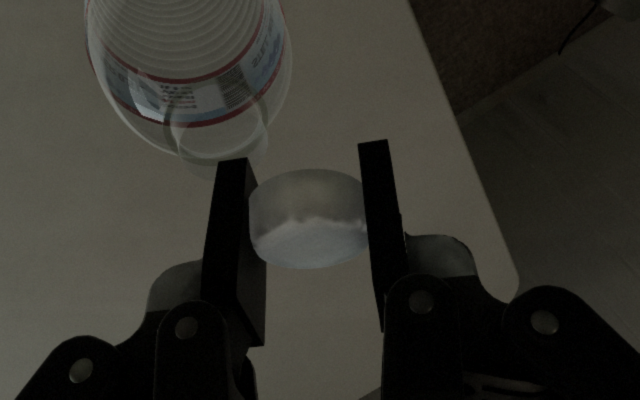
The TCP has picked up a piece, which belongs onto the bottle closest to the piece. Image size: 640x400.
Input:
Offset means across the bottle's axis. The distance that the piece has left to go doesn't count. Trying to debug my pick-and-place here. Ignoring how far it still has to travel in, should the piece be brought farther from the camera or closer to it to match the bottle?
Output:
Closer
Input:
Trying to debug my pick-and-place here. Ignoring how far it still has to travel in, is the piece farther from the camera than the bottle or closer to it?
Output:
Farther
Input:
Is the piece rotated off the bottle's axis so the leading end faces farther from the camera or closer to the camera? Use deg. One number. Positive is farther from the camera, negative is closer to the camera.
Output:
-13
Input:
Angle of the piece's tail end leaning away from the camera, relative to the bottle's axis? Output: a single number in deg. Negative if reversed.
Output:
13
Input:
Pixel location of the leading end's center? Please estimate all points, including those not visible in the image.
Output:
[308, 201]
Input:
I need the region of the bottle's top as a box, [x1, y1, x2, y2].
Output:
[178, 108, 268, 181]
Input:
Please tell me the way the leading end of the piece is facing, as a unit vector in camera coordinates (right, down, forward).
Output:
[-0.07, -0.86, 0.51]
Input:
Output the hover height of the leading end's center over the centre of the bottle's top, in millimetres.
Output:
21.2 mm
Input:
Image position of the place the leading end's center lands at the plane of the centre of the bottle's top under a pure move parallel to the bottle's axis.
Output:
[284, 149]
